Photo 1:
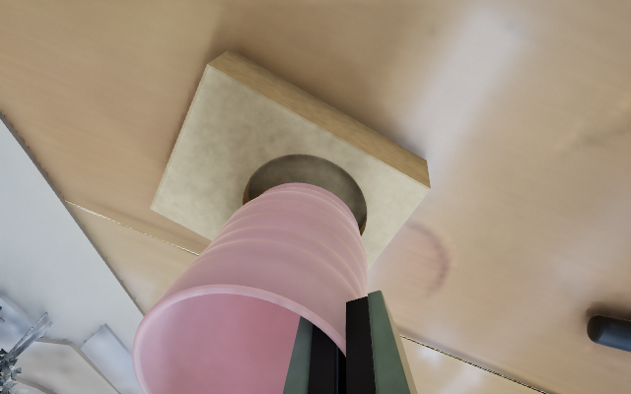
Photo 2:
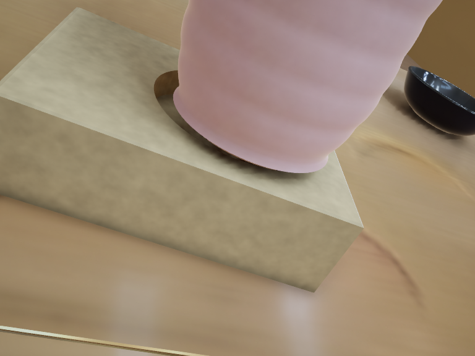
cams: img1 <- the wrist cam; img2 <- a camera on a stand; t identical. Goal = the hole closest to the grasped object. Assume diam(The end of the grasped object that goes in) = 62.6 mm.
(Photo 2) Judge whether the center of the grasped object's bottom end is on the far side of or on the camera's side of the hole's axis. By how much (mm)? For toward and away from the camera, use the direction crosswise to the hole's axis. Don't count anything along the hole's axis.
Camera's side, 9 mm
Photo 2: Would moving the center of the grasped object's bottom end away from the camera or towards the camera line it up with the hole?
Away
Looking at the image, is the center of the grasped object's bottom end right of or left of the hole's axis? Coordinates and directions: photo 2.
Right
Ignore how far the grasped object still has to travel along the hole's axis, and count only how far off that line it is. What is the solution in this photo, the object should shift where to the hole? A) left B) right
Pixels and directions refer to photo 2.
A
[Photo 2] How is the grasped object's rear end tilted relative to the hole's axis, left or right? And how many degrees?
Left, 3°
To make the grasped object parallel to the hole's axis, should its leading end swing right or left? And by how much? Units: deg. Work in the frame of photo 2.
Left, 3°
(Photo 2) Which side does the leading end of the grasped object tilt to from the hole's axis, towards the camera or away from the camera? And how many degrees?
Towards, 1°
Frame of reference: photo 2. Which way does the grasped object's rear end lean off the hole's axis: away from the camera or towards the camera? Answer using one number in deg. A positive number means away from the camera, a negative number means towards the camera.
1
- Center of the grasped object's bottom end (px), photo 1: [302, 234]
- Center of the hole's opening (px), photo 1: [303, 212]
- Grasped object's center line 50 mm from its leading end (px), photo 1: [279, 294]
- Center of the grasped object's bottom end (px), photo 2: [251, 126]
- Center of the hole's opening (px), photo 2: [234, 115]
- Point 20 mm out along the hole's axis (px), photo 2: [257, 68]
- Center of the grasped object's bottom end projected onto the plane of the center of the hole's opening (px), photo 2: [247, 133]
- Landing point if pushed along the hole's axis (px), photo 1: [303, 231]
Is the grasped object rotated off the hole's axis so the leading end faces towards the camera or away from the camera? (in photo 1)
Away
